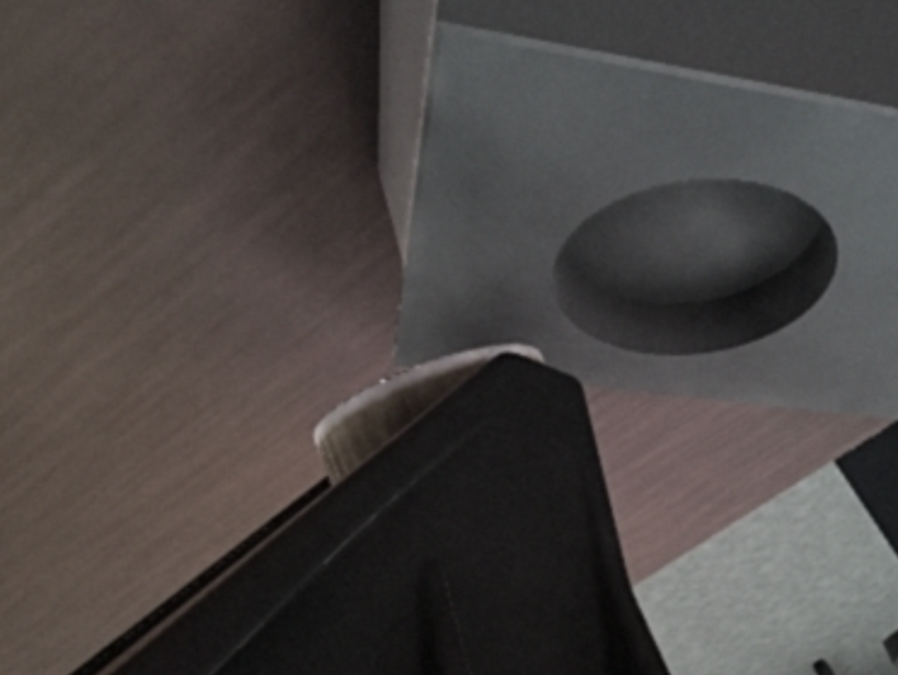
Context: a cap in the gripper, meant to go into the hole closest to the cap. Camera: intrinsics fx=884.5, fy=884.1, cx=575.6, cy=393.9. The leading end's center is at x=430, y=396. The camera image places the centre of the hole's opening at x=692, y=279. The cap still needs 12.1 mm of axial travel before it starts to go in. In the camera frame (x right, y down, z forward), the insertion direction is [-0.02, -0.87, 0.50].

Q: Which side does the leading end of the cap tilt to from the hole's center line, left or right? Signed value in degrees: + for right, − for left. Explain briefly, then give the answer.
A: Leading end at x=430, y=396
10 mm back along its center line: x=458, y=468
If it were straight, that would be at x=425, y=467
The difference has a component of 29.5 px right
At about 8.1 px/mm, that's 29.5 / 8.1 = 3.6 mm
Its back end leans asin(3.6 / 10) = 21° that way, so its leading end points left
=> -21

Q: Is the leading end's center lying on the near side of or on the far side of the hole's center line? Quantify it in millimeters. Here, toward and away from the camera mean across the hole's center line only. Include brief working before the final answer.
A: Leading end at x=430, y=396, hole at x=692, y=279
Gap along the axis ≈ 12.1 mm
Pushed straight in, it lands at x=435, y=319
Its miss has a component of 35.9 px to the far side
Scale that way ≈ 4.53 px/mm
Offset = 35.9 / 4.53 = 7.9 mm
=> far side, 7.9 mm

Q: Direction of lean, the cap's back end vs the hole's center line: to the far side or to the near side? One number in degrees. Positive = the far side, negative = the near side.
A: +18

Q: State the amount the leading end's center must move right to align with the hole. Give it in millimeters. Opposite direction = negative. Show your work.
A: Leading end at x=430, y=396, hole at x=692, y=279
Gap along the axis ≈ 12.1 mm
Pushed straight in, it lands at x=435, y=319
Its miss has a component of 257.4 px left
Scale that way ≈ 7.64 px/mm
Offset = 257.4 / 7.64 = 33.7 mm
=> +33.7

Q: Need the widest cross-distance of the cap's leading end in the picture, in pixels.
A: 242 px

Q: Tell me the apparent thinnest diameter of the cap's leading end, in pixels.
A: 61 px

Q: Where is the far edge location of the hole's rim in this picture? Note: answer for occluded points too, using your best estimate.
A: x=677, y=355

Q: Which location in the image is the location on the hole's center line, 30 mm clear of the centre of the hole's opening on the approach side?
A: x=716, y=496

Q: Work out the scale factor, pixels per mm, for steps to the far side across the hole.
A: 4.9

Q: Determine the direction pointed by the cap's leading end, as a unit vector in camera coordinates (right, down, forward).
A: [-0.38, -0.90, 0.20]

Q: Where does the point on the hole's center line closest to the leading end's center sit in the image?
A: x=701, y=359

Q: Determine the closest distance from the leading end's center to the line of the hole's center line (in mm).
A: 34.6 mm
